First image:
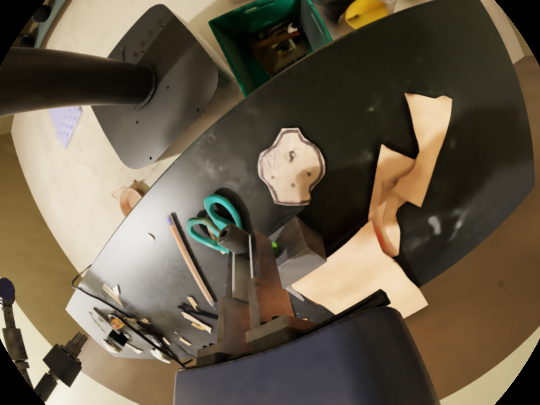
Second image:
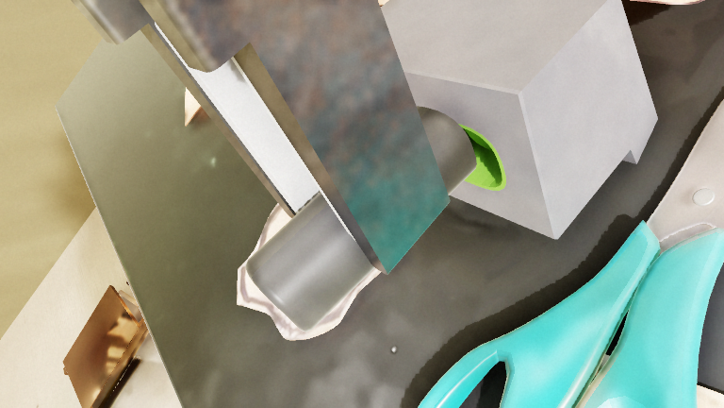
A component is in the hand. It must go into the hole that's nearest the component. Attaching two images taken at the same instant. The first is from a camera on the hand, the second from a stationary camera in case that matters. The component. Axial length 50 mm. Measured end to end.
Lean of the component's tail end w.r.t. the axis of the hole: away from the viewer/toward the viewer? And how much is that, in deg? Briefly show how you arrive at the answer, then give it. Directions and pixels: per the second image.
If it were straight, the component would be seen about 62° from end-on
It's seen about 61° from end-on
Its tail end leans 62 - 61 = 1° toward the viewer, so its leading end points away from the viewer
Answer: Toward, 1°

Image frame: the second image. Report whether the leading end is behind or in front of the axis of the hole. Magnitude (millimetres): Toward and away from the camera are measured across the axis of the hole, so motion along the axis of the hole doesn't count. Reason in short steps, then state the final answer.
The second image: leading end at (442, 137), hole at (464, 155)
The first image: leading end at (267, 258), hole at (269, 252)
Let g be the gap along the axis, d the offset away from the second image's camera, and s the offset to the right in the second image
s ≈ -6.2 mm
In the second image it looks 0.4 mm out along the axis: 0.88 g + 0.47 d + 0.01 s = 0.4
In the first image it looks 4.9 mm across the axis (down is positive): -0.98 d + 0.19 s = 4.9
Solving: g = 3.8 mm, d = -6.2 mm
Answer: In front, 6.2 mm
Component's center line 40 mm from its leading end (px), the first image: (233, 237)
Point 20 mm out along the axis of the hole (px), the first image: (253, 243)
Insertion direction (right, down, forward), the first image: [0.68, 0.55, 0.48]
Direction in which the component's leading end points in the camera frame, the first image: [0.67, 0.54, 0.51]
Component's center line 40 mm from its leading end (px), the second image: (308, 267)
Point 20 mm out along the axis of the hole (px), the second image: (407, 215)
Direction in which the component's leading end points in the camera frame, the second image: [0.69, -0.66, 0.29]
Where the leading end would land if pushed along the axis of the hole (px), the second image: (453, 126)
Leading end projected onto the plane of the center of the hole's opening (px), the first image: (270, 259)
